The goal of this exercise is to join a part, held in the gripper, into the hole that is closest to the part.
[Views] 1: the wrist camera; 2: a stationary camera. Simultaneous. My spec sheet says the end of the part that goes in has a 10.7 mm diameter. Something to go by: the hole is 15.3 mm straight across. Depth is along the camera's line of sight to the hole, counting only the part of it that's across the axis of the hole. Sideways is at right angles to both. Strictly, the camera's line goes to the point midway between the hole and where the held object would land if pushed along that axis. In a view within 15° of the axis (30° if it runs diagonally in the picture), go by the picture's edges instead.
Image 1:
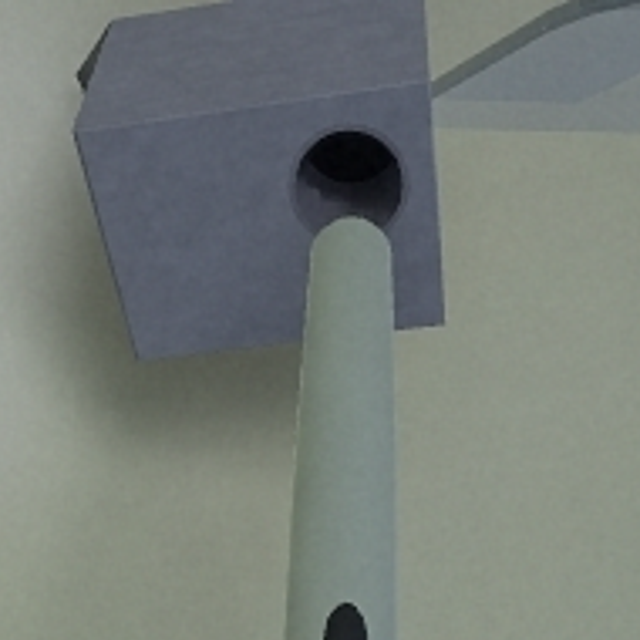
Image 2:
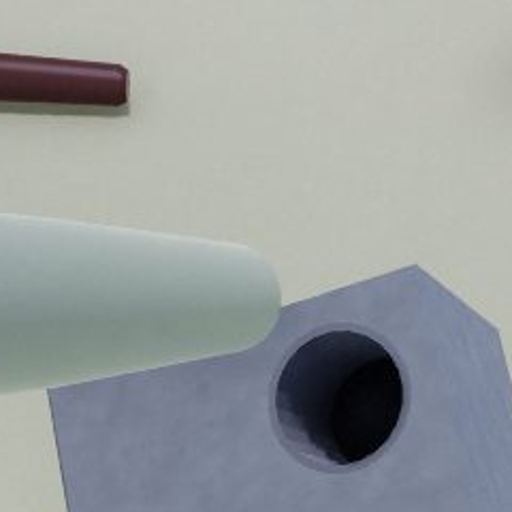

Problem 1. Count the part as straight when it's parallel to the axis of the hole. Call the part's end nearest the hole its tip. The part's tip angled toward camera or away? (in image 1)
toward
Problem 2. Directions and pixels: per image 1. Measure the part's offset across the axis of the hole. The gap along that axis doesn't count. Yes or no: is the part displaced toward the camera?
Yes
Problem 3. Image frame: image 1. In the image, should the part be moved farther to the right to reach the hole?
No
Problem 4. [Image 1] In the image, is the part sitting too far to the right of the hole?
Yes
